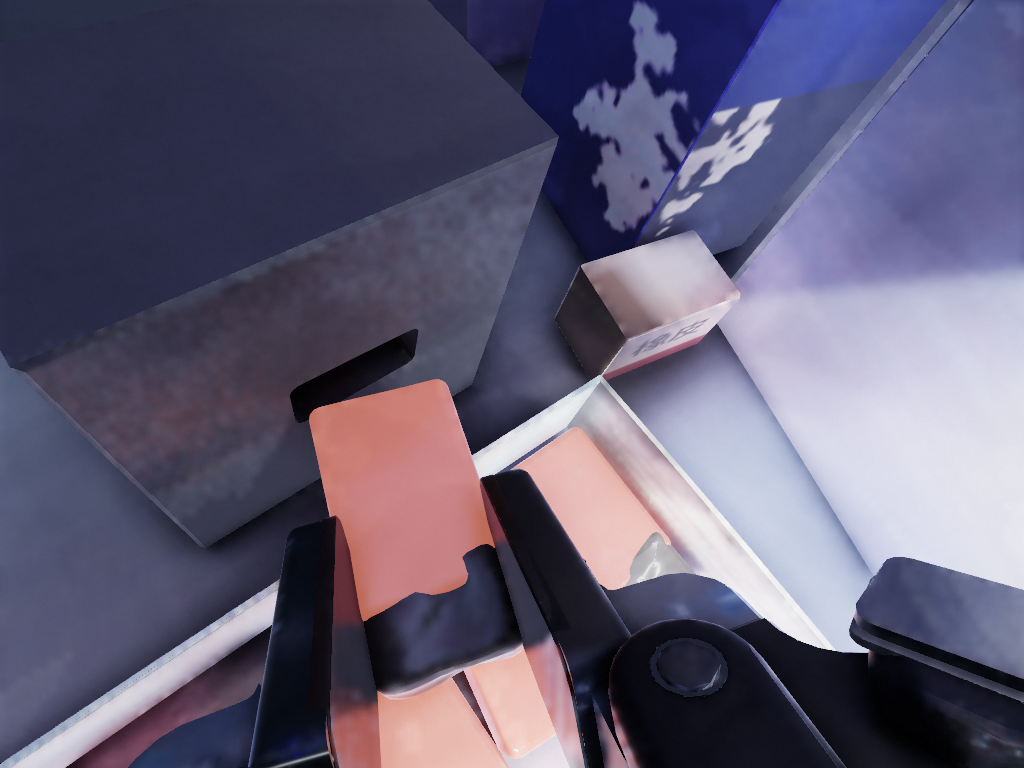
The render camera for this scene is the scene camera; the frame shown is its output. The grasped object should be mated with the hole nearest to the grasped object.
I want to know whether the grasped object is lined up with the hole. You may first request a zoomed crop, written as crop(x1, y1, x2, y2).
crop(220, 218, 770, 768)
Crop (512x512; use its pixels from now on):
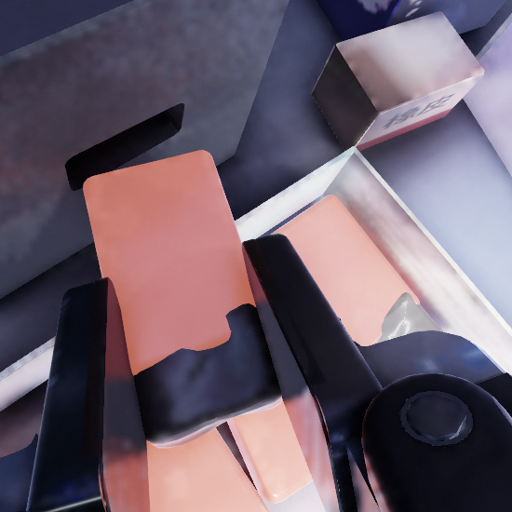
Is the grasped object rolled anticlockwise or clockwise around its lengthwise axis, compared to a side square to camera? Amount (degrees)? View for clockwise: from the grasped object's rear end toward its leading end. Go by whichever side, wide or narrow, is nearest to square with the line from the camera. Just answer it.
0°
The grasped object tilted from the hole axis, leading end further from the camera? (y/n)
yes
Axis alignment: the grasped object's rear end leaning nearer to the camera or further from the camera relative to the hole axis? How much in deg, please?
nearer, 11°
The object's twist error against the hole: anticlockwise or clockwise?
The twist error is anticlockwise.
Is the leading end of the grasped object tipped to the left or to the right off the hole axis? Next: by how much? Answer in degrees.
right, 18°
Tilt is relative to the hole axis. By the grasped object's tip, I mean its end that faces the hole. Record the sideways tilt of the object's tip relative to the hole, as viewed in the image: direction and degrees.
Right, 18°
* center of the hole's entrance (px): (128, 145)
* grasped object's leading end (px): (150, 173)
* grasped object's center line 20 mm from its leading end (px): (179, 277)
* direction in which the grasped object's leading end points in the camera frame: [-0.33, -0.83, 0.45]
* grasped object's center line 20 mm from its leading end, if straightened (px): (216, 262)
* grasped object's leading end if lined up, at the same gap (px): (148, 172)
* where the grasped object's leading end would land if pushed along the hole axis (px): (129, 146)
